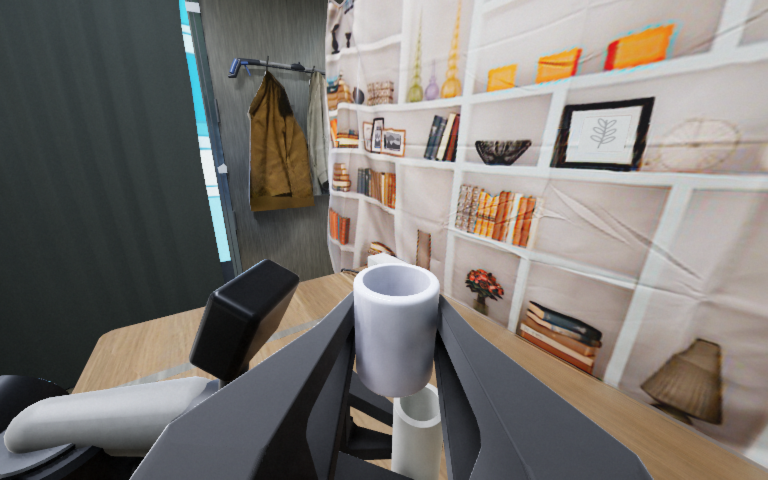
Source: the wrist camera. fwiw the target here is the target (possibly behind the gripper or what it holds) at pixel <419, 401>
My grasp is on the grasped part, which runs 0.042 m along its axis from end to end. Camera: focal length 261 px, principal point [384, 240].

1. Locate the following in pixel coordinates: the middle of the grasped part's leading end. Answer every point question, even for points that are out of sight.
[394, 365]

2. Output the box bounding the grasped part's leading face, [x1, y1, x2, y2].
[356, 339, 432, 399]

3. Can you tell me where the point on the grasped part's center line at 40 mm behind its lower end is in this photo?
[396, 283]

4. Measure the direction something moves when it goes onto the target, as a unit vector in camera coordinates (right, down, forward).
[-0.01, 0.95, 0.30]

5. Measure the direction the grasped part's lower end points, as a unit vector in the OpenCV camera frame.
[-0.01, 0.95, 0.31]

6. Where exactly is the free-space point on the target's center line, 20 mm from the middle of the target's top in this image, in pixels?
[422, 369]

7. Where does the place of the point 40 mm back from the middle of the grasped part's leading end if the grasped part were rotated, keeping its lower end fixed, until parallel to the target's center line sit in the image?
[396, 283]

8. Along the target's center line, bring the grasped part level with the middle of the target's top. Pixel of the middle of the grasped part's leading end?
[392, 413]

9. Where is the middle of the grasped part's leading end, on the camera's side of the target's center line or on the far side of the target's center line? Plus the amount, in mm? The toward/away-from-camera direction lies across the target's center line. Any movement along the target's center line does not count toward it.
camera's side, 8.1 mm

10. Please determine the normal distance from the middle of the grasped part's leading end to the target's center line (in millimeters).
15.1 mm
